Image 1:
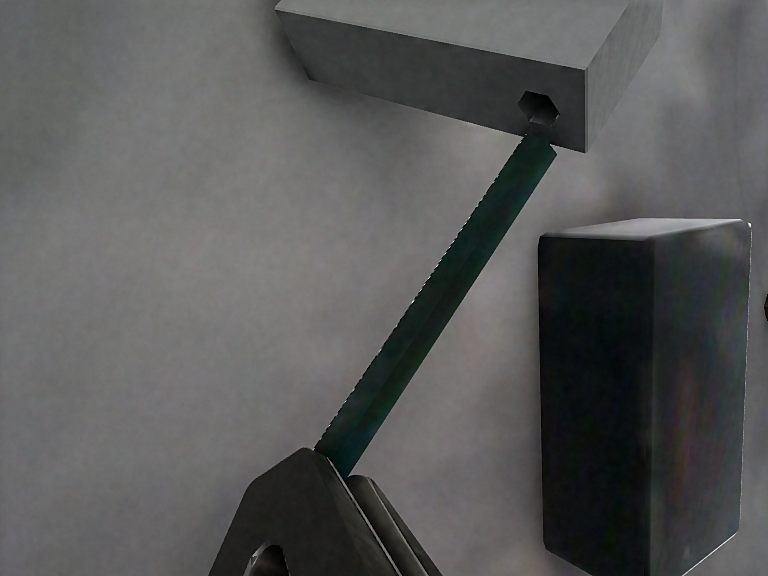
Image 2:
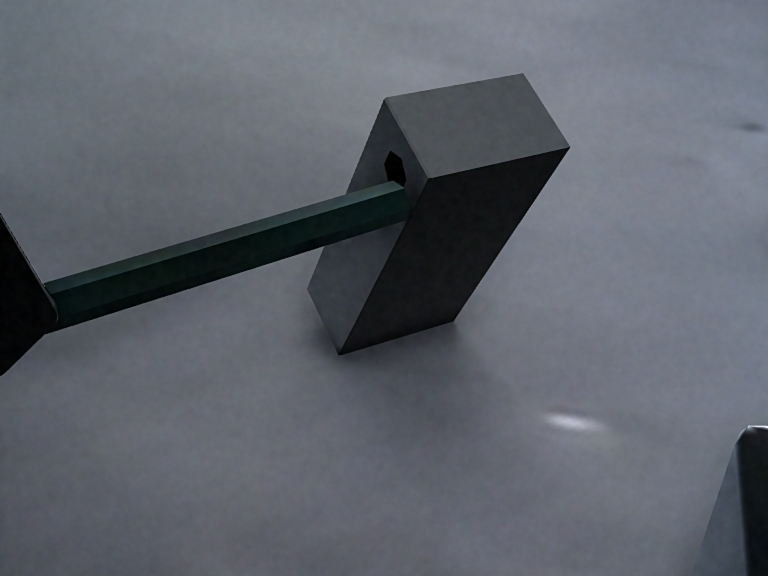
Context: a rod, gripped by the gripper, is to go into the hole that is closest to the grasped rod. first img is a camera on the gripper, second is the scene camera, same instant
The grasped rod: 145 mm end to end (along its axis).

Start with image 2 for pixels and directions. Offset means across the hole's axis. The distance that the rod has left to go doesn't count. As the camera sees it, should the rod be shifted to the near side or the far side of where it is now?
the far side
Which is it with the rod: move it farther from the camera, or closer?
Move it farther from the camera, 4.5 mm.
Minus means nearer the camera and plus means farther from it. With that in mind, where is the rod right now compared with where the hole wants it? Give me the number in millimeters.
-4.5 mm
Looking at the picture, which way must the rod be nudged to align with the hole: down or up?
Up
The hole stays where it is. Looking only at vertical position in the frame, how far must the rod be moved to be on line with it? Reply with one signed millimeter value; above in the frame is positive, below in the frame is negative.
+5.6 mm
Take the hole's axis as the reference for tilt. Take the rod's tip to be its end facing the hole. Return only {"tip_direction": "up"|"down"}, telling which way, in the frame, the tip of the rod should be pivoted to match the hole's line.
{"tip_direction": "down"}
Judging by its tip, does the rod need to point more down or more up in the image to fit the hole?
down
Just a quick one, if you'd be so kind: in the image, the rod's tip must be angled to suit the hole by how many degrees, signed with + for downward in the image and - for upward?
+3°
